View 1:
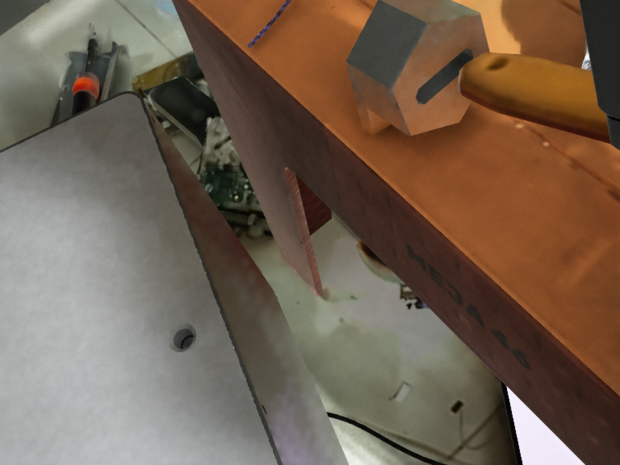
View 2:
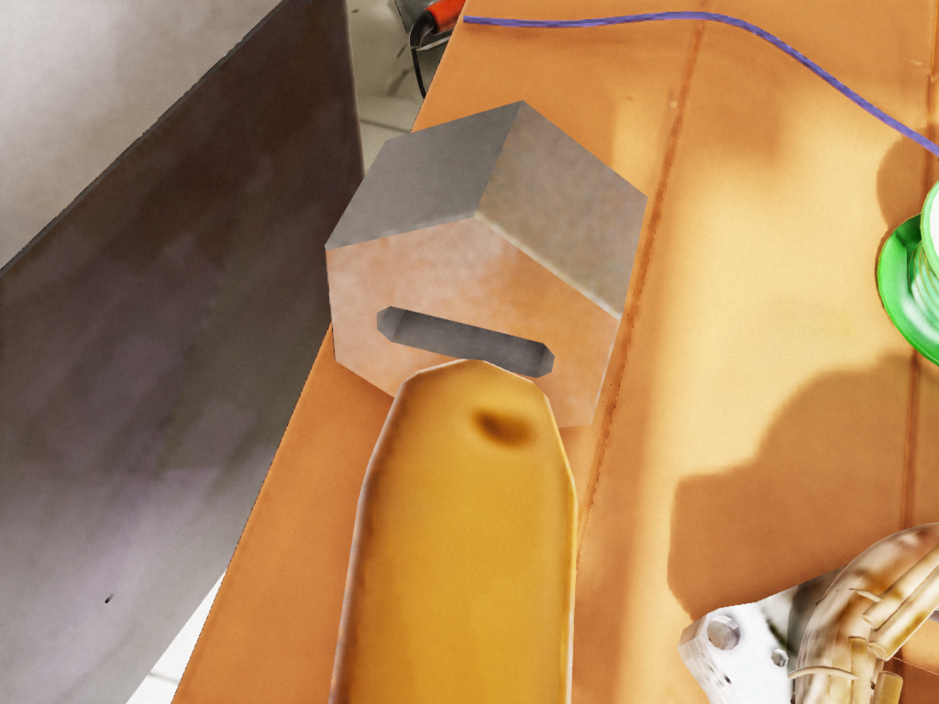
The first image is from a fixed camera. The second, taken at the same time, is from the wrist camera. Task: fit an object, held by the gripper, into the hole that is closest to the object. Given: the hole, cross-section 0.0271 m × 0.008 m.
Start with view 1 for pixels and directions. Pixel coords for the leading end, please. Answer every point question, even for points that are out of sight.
[466, 67]

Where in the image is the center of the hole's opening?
[444, 76]

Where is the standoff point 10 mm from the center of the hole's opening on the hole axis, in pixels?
[464, 87]

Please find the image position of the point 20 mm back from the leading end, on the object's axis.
[514, 82]

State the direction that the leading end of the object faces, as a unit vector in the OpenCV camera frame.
[-0.64, -0.41, 0.65]

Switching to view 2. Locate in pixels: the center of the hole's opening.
[463, 342]

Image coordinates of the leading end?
[488, 369]

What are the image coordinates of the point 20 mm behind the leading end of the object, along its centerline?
[473, 491]

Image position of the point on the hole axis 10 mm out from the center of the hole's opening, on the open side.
[444, 392]

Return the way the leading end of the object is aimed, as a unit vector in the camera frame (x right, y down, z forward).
[0.11, -0.74, 0.66]

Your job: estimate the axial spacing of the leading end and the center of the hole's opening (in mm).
6.6

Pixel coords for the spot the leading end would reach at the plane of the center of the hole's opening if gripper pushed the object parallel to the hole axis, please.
[500, 335]

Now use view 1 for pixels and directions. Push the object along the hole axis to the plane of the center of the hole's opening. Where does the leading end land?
[453, 60]

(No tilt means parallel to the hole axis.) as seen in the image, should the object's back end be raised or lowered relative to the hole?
it should be lowered.

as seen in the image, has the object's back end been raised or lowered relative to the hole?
it's been raised.

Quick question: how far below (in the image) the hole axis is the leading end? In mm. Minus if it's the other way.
-6.2

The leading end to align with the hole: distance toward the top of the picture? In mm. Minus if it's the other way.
-6.2

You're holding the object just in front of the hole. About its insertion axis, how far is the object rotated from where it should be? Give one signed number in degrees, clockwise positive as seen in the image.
+10°

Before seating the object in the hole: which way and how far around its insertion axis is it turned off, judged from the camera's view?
clockwise 10°

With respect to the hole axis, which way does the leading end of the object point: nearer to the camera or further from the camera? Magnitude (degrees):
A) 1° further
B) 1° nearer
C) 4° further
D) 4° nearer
D

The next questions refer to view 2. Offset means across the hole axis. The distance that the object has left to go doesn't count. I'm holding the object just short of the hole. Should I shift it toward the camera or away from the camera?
I should shift it away from the camera.

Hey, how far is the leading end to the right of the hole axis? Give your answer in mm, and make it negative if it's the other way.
4.7

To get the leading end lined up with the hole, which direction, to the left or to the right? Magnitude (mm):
4.7 mm left

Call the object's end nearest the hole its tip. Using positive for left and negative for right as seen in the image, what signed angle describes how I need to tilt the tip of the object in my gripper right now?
-9°

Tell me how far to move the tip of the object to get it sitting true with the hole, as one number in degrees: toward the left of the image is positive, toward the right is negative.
-9°
